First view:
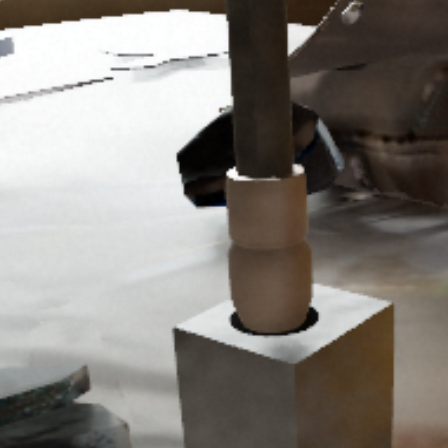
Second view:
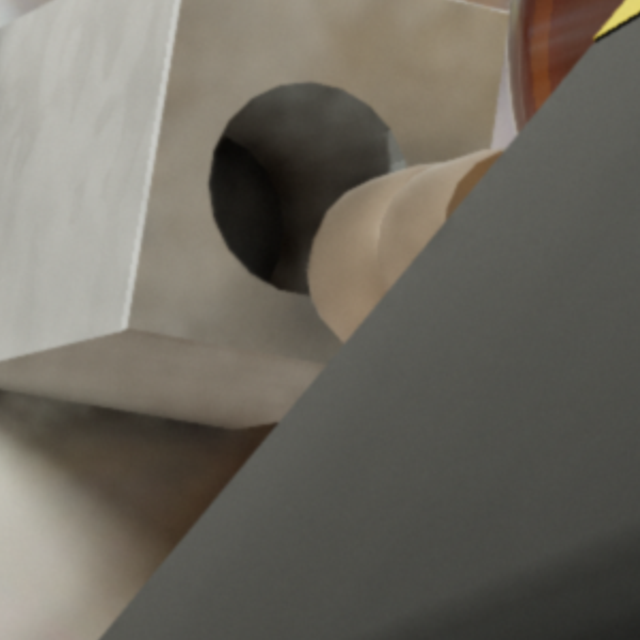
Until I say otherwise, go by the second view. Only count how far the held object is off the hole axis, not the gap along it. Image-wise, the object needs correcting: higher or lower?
Higher
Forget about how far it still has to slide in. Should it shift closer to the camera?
Yes
